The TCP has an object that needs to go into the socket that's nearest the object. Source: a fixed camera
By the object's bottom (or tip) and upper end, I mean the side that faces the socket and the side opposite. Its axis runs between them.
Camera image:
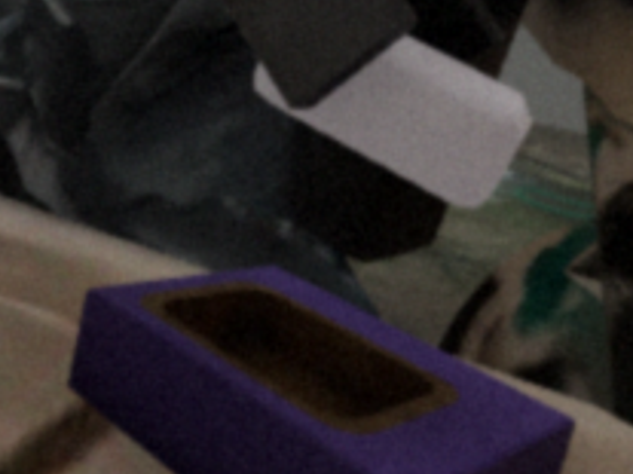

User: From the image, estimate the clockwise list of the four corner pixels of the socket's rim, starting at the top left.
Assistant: [148, 303], [259, 286], [446, 388], [341, 425]

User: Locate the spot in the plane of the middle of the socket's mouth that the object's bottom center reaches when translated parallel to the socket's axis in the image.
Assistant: [324, 336]

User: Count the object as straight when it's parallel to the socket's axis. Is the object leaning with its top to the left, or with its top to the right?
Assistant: Top to the right

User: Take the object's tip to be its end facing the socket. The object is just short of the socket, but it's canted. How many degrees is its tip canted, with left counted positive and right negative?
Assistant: +13°

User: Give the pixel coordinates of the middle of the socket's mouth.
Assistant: [293, 344]

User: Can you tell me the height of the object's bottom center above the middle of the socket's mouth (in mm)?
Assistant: 33.8 mm

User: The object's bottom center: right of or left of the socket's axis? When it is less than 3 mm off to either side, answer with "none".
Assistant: Right

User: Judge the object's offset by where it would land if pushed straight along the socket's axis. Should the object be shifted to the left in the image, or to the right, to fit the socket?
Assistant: It should be shifted to the left.

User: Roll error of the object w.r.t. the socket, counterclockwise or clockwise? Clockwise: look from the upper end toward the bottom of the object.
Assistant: Counterclockwise

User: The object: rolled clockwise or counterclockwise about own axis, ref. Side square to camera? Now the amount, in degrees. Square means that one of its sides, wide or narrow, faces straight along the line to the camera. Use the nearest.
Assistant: Clockwise, 8°

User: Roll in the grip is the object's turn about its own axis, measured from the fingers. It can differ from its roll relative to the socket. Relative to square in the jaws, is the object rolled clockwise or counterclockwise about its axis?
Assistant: Counterclockwise

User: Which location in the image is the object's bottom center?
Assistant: [372, 140]

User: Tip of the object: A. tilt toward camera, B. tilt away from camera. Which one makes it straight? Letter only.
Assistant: A

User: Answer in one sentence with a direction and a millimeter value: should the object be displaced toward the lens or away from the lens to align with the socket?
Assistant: It should be displaced 7.1 mm toward the lens.

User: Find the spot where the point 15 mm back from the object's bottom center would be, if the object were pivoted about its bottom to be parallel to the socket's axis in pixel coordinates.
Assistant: [395, 48]

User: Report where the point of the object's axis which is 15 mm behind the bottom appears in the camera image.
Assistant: [415, 57]
